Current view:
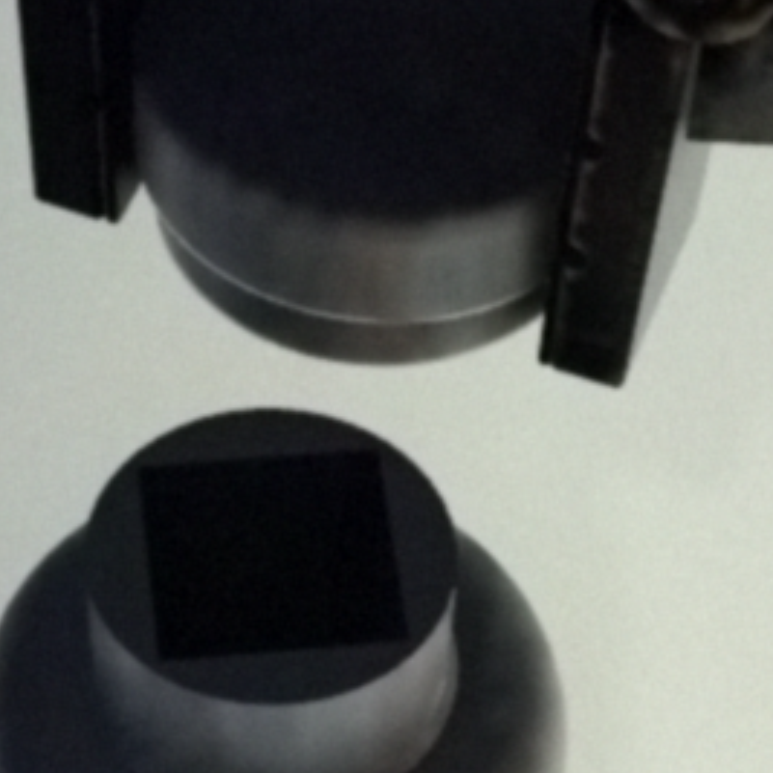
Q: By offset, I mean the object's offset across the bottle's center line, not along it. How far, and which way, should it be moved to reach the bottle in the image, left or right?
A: 7.9 mm left
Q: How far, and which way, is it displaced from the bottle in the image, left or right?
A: 7.9 mm right
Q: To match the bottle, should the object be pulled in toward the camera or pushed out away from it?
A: Pulled in
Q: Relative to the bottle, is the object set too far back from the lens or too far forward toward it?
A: Too far back from the lens, 21.9 mm.
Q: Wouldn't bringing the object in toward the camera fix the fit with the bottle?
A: Yes
